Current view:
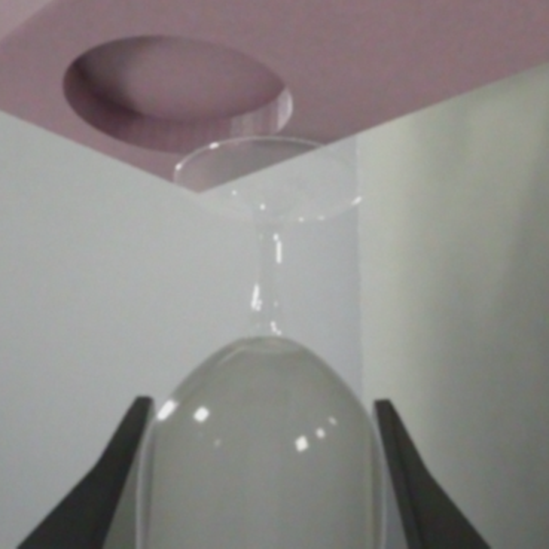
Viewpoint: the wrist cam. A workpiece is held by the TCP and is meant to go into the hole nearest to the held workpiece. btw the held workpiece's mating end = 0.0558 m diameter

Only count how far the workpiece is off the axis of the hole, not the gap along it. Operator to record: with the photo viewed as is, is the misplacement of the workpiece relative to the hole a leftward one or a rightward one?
Rightward

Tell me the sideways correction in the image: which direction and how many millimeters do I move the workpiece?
Left, 26 mm

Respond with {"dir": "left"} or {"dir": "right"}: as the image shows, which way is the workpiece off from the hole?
{"dir": "right"}

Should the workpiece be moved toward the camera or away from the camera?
toward the camera
